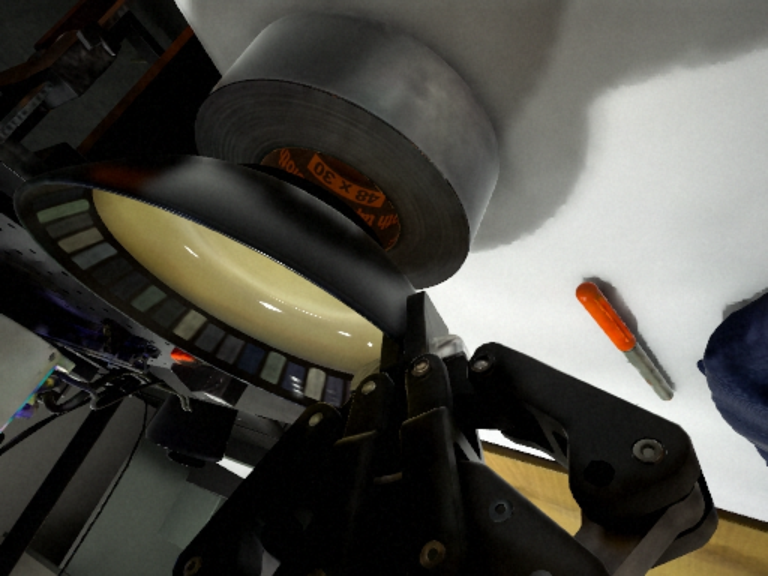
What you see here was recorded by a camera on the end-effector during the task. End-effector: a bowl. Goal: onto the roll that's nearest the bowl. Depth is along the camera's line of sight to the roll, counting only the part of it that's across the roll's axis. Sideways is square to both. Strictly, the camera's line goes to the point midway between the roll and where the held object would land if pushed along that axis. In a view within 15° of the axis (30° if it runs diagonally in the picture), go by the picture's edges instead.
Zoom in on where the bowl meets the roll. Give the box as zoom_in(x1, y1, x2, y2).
zoom_in(130, 0, 600, 470)
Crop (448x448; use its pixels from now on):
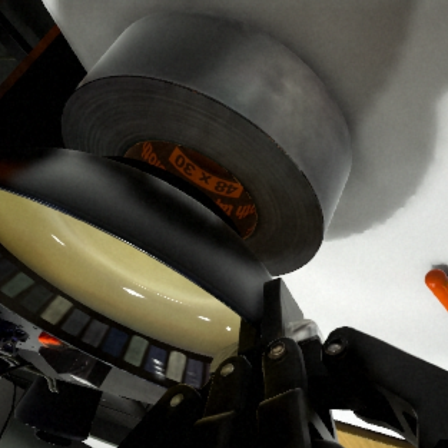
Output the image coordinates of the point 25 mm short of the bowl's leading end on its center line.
(139, 260)
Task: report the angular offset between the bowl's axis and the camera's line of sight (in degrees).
63.6
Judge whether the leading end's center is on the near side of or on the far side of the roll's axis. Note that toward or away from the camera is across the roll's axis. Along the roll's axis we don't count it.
far side
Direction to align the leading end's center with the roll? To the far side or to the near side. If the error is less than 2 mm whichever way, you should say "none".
near side
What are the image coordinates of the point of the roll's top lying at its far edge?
(158, 247)
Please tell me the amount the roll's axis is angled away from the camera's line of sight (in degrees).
58.3
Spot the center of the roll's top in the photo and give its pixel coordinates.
(188, 196)
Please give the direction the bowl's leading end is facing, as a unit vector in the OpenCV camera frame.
[0.38, -0.82, 0.43]
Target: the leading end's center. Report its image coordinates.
(161, 221)
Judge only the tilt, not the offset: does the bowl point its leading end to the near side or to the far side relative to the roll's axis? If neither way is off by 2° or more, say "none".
none
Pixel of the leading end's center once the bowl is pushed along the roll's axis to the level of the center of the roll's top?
(174, 199)
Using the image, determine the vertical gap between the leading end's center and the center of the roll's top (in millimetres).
15.7
